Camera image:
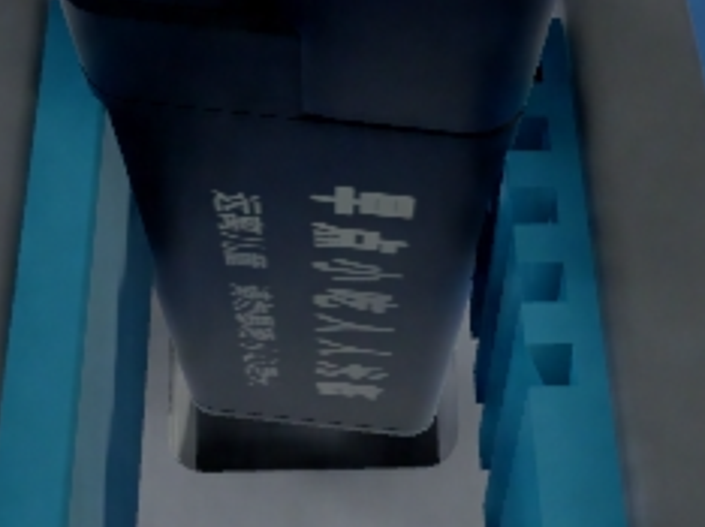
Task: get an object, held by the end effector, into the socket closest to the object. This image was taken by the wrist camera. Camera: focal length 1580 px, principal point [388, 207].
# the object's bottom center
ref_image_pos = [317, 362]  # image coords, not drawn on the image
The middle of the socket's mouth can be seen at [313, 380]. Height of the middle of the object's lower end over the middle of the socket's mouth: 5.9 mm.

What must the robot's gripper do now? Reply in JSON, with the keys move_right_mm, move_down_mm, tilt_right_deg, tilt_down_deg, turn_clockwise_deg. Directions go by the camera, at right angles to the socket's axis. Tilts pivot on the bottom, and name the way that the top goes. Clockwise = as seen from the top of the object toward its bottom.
{"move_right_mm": -0.4, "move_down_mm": 0.1, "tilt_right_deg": -1, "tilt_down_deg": 1, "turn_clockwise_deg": -7}
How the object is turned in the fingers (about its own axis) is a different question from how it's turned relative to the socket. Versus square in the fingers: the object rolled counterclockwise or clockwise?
Clockwise
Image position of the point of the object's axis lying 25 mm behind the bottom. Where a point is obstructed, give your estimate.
[316, 266]
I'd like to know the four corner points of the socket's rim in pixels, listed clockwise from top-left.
[170, 296], [453, 291], [460, 467], [167, 473]
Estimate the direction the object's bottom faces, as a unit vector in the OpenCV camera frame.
[-0.04, 0.35, 0.94]
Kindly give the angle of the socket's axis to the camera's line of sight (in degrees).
14
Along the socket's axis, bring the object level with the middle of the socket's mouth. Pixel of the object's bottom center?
[318, 379]
